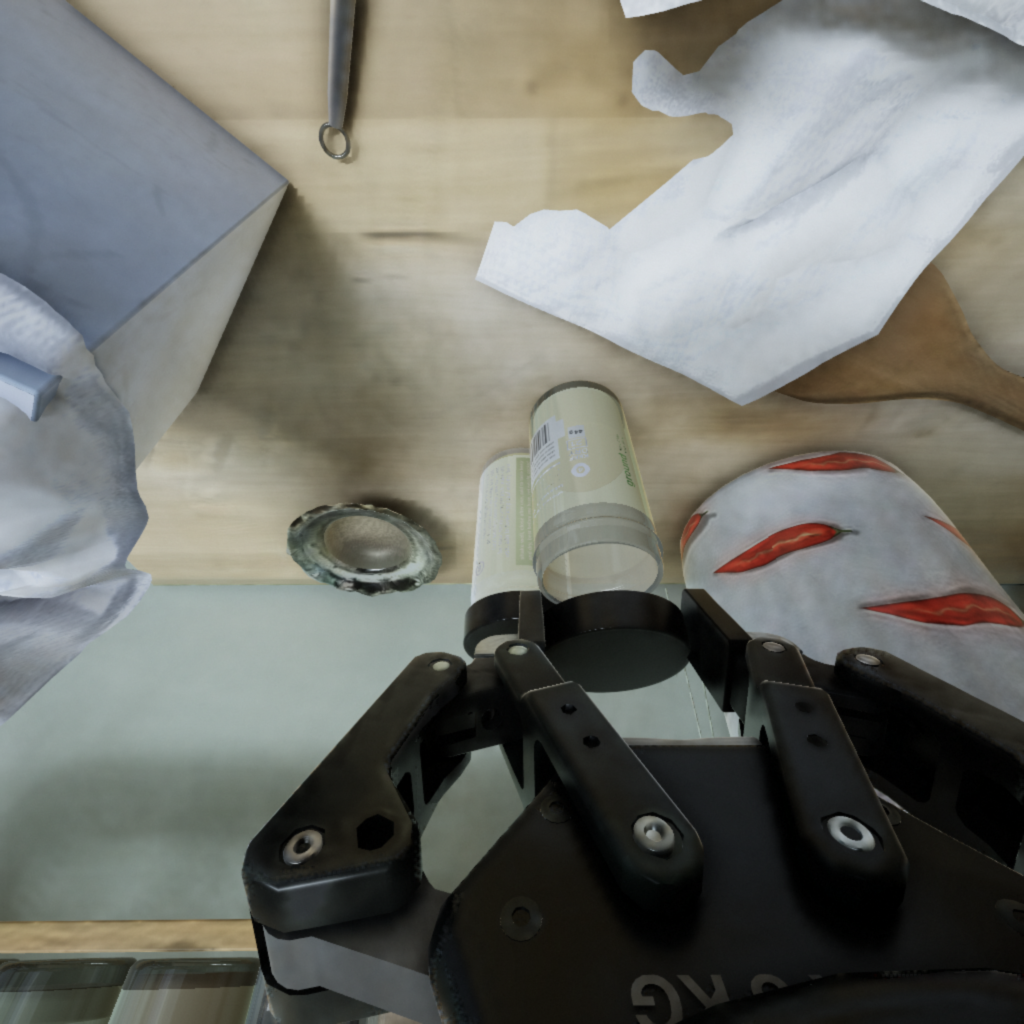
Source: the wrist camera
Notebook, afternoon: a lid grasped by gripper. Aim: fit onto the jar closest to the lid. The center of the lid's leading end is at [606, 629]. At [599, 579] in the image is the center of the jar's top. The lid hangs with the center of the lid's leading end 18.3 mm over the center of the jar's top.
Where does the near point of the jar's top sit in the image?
[594, 541]
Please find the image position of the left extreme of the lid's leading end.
[534, 637]
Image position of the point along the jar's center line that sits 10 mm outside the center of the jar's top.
[603, 603]
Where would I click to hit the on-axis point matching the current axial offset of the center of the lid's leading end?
[606, 624]
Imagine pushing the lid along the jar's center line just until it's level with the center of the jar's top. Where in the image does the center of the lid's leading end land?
[600, 585]
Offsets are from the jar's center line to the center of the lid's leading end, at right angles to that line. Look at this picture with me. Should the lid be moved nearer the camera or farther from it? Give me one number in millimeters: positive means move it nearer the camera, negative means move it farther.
+3.8 mm
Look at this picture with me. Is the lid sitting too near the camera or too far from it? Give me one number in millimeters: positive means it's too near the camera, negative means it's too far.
-3.8 mm
